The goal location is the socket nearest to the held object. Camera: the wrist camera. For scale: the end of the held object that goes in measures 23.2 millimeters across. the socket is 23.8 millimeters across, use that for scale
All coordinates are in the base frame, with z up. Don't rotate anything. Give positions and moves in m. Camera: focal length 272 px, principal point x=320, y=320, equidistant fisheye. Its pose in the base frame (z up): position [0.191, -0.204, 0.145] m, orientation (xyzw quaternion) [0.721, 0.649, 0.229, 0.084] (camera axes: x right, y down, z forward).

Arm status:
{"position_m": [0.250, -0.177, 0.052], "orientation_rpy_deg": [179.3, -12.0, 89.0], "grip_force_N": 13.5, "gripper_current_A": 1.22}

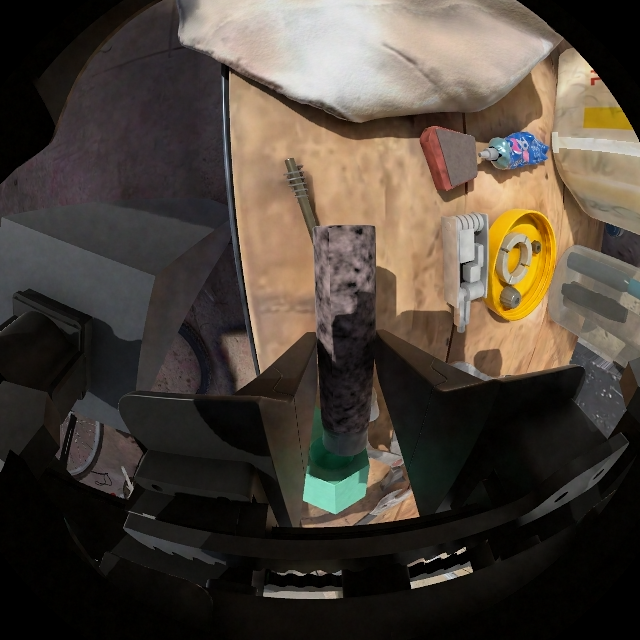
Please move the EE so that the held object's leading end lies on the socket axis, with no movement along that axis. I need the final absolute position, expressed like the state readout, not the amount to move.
[0.250, -0.184, 0.050]
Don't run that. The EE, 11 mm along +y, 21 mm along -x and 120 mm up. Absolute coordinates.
[0.229, -0.166, 0.172]
